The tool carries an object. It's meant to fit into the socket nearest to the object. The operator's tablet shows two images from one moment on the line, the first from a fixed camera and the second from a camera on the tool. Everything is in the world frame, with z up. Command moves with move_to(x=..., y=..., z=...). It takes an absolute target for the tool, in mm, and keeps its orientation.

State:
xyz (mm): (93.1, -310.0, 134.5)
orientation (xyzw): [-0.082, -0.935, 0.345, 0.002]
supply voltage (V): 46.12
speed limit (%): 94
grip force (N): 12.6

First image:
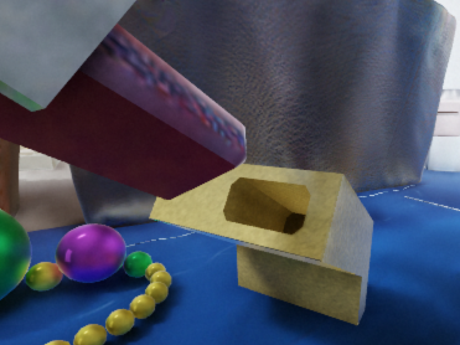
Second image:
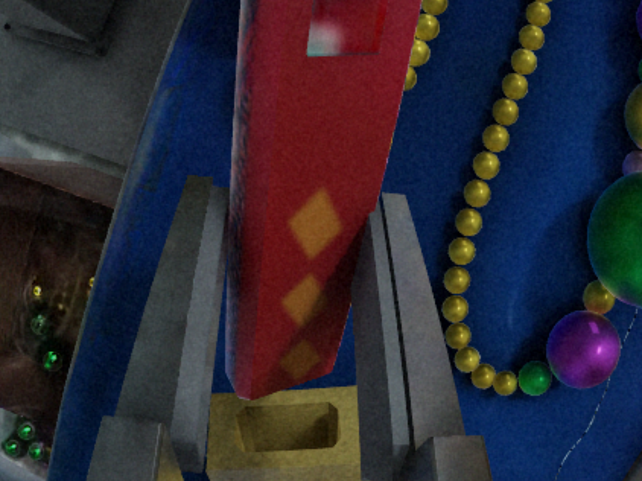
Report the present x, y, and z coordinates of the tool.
(93.1, -310.0, 134.5)
